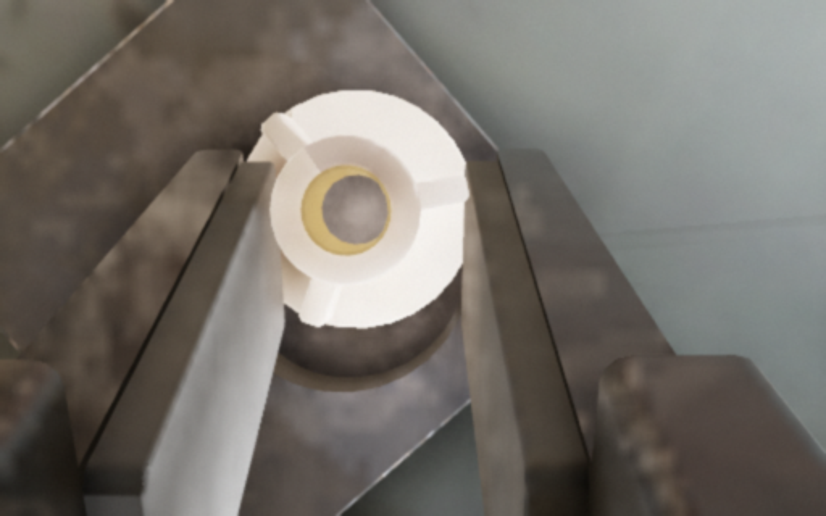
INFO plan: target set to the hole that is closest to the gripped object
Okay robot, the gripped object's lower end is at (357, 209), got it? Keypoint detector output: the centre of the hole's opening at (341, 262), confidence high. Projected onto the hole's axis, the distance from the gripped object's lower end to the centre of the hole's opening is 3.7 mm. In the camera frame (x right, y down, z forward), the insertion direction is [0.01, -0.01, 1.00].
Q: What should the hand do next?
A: Swing the gripped object's rear end 2 degrees up in the image, pivoting on its leading end. Move the gripped object 2 mm left and 5 mm down in the image. Then guide it straight in.
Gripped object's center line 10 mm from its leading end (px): (351, 210)
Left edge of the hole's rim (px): (211, 262)
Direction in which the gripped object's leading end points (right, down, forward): [0.00, -0.06, 1.00]
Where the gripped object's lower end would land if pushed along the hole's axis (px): (359, 210)
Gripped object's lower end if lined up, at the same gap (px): (338, 263)
